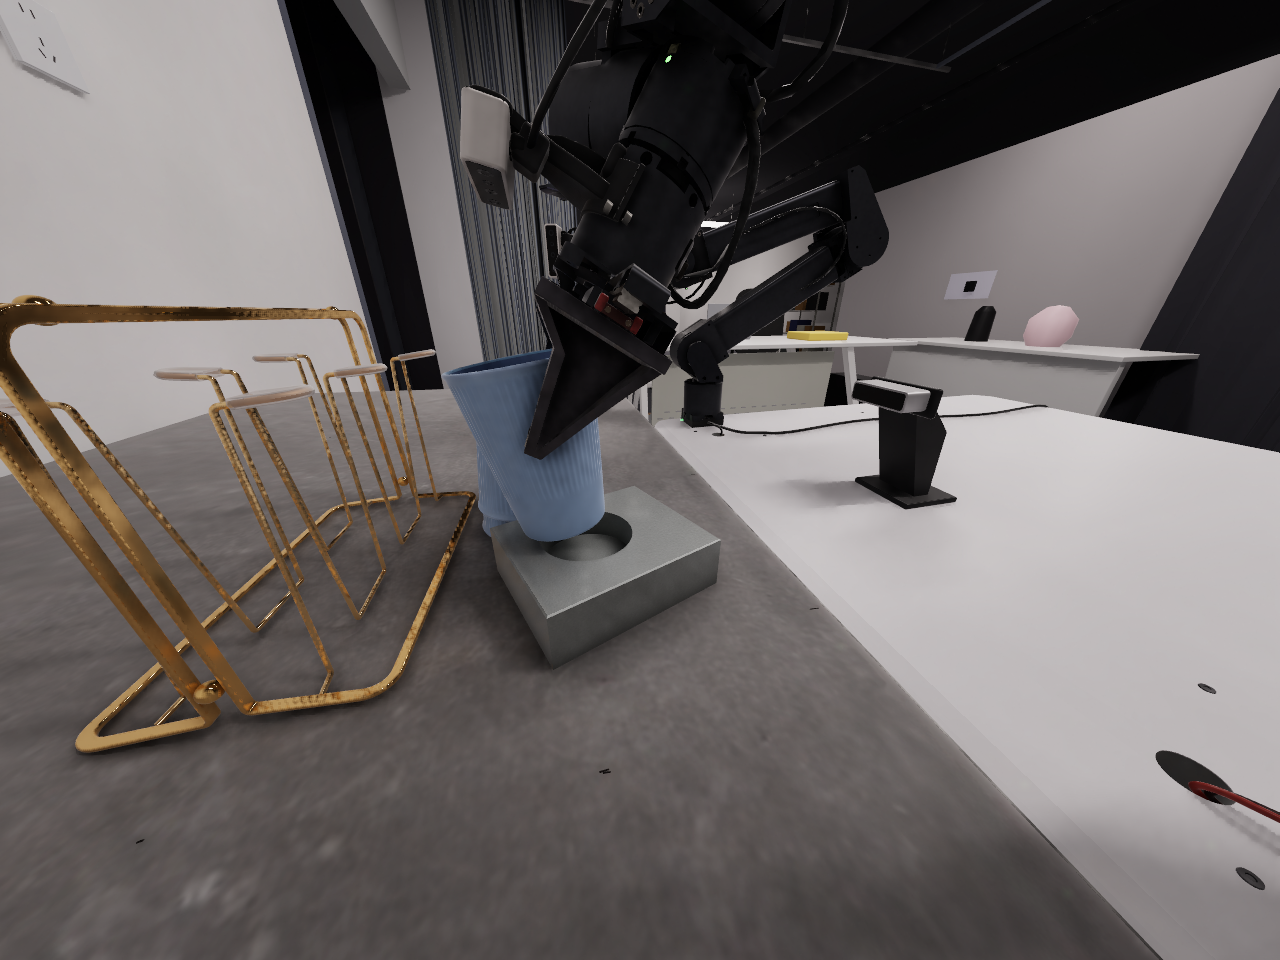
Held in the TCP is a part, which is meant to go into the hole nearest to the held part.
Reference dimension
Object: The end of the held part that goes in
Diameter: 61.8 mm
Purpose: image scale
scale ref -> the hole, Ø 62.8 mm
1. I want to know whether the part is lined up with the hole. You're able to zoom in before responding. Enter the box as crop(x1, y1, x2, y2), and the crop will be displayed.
crop(430, 310, 730, 610)
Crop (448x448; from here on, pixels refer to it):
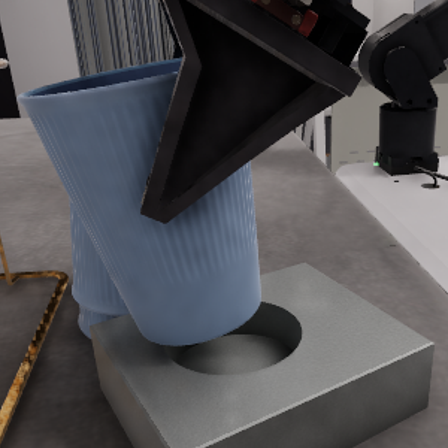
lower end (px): (201, 311)
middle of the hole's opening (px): (233, 333)
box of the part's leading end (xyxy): [141, 281, 261, 347]
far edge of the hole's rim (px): (229, 300)
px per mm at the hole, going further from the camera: 1.2
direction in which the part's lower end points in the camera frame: [0.17, 0.90, 0.41]
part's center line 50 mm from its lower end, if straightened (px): (192, 209)

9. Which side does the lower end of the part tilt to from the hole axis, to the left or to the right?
right

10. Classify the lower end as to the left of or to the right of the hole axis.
left

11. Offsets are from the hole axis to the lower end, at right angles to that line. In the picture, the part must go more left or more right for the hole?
More right

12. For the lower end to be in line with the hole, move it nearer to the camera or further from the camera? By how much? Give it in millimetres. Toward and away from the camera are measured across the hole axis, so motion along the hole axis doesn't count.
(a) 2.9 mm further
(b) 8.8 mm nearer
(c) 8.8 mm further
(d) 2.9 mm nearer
b
